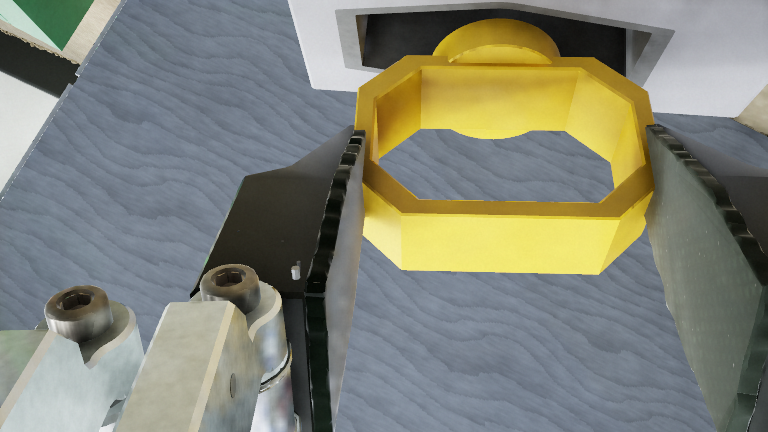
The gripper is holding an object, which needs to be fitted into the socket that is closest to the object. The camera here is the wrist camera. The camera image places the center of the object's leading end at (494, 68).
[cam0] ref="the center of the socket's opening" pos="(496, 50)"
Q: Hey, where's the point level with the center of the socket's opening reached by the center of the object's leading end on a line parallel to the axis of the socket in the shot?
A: (495, 51)
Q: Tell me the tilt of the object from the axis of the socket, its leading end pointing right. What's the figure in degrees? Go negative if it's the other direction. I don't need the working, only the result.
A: -5
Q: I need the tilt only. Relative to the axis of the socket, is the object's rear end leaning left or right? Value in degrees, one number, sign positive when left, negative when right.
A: -5
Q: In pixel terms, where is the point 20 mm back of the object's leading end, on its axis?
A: (499, 152)
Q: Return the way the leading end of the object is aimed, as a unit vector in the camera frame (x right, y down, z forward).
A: [0.04, -0.82, 0.57]
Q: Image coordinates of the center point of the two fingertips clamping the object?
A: (498, 137)
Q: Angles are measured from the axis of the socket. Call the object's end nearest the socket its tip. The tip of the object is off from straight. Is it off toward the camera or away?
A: away
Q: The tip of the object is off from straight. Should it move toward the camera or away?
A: toward
